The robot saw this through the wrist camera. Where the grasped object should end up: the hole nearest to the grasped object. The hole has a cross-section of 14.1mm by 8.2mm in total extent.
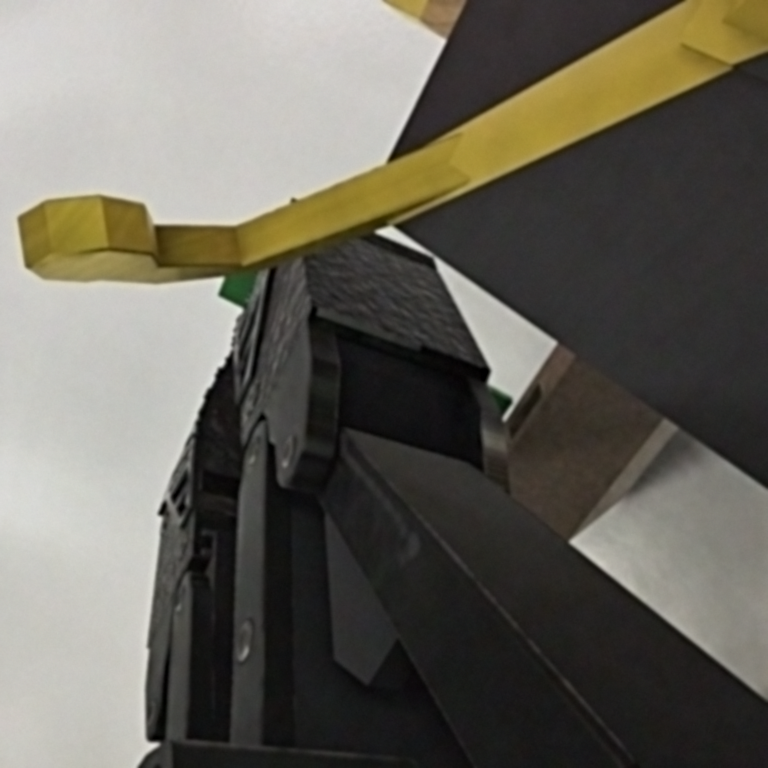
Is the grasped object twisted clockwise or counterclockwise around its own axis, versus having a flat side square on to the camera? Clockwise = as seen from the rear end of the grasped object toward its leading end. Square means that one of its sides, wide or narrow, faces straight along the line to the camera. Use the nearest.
Clockwise
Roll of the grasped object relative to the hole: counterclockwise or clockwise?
Clockwise
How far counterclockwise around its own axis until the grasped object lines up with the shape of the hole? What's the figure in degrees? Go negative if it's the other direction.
5
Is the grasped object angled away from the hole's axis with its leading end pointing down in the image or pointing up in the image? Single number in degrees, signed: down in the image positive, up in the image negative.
-1
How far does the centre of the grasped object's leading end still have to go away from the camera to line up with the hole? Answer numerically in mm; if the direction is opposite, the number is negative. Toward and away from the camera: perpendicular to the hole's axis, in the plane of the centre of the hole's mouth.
-9.4
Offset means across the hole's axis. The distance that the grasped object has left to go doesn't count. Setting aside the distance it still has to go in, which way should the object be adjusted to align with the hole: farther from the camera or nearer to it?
Nearer
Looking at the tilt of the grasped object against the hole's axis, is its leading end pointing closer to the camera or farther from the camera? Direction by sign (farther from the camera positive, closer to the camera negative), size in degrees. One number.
1
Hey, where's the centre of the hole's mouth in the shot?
(524, 411)
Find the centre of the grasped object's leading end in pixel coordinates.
(503, 414)
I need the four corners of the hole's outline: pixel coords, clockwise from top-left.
(539, 381), (543, 394), (510, 442), (507, 427)
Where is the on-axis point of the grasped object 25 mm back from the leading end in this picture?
(416, 369)
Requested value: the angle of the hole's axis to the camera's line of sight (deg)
74
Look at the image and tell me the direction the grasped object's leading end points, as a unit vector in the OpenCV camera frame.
[0.89, 0.45, 0.09]
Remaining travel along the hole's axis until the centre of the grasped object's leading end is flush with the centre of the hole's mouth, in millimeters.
1.6 mm
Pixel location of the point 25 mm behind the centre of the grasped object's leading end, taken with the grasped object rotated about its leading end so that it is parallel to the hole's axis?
(416, 368)
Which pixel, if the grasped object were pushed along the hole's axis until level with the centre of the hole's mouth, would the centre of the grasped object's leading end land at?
(509, 417)
